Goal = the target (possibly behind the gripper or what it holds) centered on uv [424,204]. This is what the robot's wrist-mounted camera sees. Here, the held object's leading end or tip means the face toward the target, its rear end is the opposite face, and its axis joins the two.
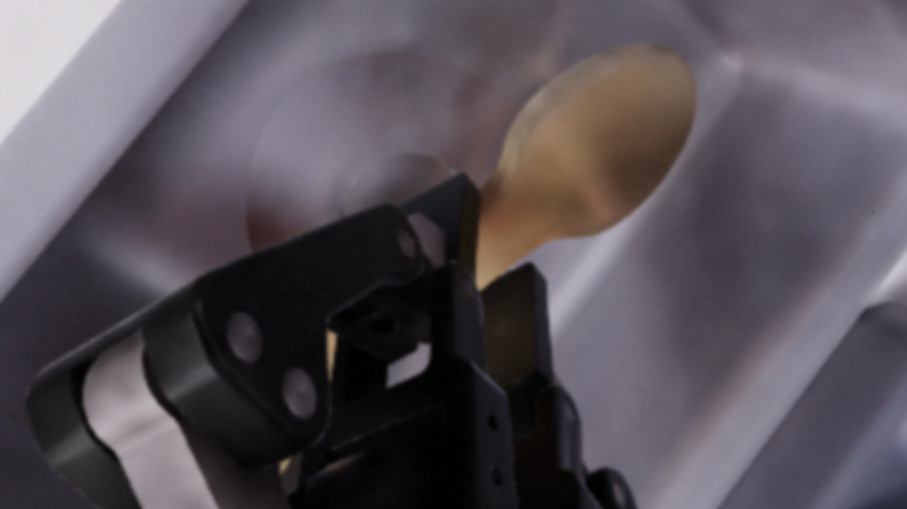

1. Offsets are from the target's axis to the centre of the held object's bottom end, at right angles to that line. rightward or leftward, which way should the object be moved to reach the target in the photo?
rightward
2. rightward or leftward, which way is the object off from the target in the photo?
leftward
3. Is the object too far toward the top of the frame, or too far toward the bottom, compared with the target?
Too far toward the top
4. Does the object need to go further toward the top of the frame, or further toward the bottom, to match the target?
Further toward the bottom
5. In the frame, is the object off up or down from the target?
up
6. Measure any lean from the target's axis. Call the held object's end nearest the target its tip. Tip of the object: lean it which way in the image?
Left
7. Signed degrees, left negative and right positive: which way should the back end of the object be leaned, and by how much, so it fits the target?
+2°
